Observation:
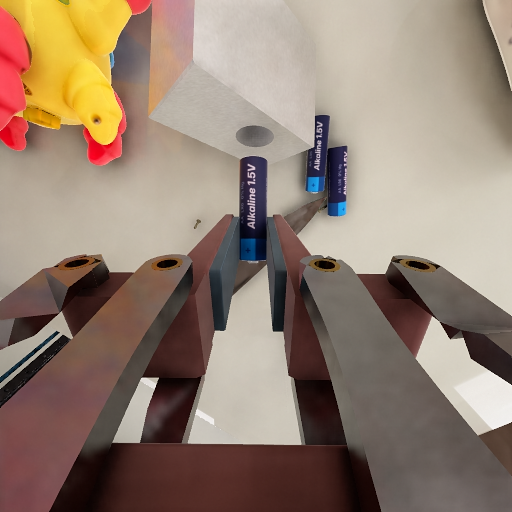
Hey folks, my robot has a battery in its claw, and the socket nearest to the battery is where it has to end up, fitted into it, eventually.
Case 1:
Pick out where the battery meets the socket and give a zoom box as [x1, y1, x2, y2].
[180, 80, 360, 260]
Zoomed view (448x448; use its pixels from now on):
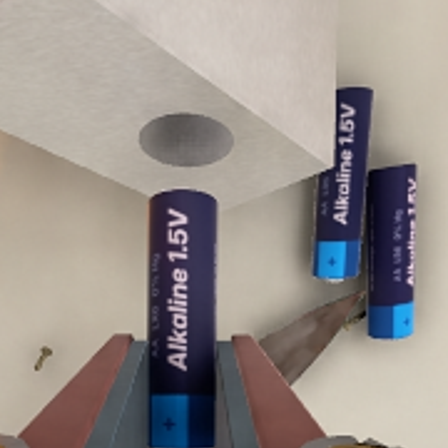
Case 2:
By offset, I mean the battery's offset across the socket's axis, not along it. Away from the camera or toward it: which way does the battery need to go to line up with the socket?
toward
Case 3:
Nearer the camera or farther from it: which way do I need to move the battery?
Nearer the camera.
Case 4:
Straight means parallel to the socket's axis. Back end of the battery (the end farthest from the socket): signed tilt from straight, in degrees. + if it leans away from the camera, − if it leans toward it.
4°
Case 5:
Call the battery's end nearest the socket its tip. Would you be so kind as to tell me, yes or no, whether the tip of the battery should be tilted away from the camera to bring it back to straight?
Yes
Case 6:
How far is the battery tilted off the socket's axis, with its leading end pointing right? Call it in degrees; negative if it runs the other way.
-1
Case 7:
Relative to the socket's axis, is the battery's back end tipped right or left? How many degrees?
right, 1°
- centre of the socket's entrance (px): [186, 142]
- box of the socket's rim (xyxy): [138, 113, 233, 167]
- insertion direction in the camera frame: [0.03, -1.00, 0.02]
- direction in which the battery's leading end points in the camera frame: [0.00, -1.00, -0.05]
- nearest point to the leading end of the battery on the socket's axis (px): [184, 198]
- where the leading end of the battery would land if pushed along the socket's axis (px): [184, 146]
